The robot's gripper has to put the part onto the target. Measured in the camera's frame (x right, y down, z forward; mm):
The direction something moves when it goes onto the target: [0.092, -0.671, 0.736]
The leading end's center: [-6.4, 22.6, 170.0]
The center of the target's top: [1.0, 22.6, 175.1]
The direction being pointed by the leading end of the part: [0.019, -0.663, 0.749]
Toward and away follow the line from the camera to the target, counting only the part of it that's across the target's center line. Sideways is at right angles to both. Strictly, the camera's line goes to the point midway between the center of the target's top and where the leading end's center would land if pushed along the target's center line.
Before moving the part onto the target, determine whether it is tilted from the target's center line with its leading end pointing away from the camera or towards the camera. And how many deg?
Away, 1°
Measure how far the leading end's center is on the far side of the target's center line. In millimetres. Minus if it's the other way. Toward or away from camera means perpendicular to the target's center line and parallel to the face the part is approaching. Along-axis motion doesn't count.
-2.8
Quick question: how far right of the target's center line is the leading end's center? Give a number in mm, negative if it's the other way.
-7.3
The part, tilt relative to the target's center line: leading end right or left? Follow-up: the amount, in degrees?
Left, 4°
